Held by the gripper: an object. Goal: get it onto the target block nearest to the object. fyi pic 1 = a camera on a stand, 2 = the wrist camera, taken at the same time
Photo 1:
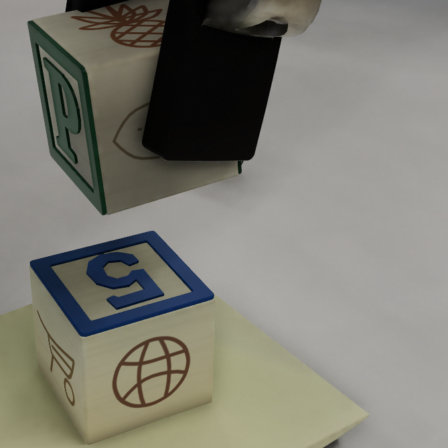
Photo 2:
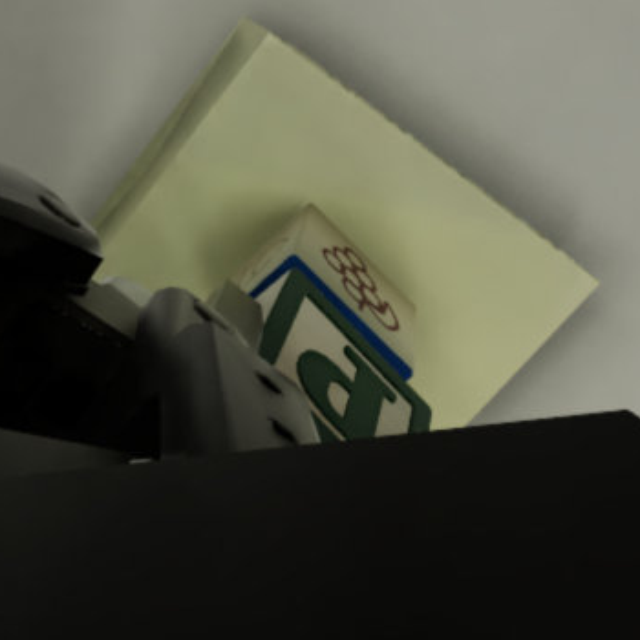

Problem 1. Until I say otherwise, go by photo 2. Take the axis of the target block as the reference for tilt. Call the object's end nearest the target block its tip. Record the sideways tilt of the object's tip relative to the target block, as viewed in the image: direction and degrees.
Right, 4°

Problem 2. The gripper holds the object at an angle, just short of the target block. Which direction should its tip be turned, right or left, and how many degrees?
Left, 4 degrees

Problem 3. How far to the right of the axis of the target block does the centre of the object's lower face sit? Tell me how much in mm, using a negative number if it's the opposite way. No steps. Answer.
1.0

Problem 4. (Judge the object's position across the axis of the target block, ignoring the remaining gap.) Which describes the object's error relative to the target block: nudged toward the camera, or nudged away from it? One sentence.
It's nudged toward the camera.

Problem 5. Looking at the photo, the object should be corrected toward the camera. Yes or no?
No

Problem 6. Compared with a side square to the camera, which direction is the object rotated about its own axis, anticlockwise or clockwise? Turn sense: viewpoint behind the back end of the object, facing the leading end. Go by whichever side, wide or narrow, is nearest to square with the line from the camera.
clockwise

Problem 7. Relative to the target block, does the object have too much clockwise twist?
Yes.

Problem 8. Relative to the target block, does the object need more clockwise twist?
No.

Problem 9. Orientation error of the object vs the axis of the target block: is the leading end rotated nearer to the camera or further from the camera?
nearer
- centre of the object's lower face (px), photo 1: [144, 165]
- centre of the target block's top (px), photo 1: [120, 277]
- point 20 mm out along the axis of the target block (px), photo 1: [117, 193]
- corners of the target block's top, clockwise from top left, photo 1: [26, 261], [153, 229], [216, 294], [80, 335]
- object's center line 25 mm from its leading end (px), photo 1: [130, 49]
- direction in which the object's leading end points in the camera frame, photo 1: [0.02, 0.84, 0.54]
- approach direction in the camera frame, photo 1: [-0.06, 0.85, 0.52]
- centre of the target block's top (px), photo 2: [293, 368]
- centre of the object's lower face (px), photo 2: [293, 393]
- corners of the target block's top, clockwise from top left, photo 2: [173, 362], [292, 252], [416, 373], [293, 477]
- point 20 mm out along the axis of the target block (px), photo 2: [277, 426]
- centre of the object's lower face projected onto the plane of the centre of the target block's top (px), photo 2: [309, 328]
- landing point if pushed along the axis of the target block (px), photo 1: [145, 261]
